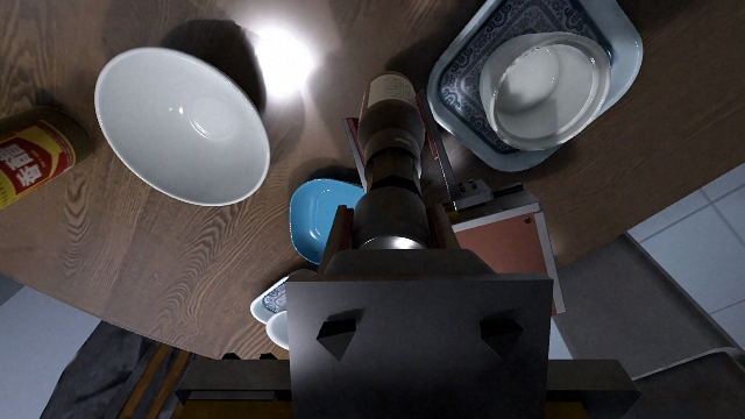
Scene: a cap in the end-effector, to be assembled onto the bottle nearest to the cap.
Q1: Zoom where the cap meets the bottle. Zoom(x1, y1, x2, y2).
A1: zoom(340, 160, 460, 280)
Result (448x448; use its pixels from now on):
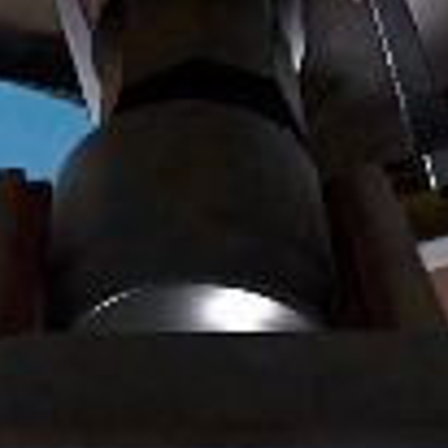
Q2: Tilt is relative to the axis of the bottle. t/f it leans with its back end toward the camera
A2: false
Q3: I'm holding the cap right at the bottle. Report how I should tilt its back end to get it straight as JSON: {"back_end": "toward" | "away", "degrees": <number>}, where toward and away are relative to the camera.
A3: {"back_end": "toward", "degrees": 2.6}
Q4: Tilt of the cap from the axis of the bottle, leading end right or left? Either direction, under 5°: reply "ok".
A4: ok
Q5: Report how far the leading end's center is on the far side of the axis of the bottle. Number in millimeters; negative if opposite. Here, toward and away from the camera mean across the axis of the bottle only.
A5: 2
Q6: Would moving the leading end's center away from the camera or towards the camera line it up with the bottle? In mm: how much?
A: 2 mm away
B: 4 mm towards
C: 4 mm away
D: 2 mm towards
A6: D
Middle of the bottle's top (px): (201, 146)
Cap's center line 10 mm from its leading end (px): (188, 267)
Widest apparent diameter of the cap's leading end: 268 px
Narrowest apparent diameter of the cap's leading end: 202 px
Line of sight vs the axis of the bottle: 34.5°
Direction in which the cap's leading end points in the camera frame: [0.01, -0.63, 0.78]
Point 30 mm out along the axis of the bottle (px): (209, 312)
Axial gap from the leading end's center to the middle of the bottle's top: 10 mm
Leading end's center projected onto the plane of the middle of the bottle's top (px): (184, 160)
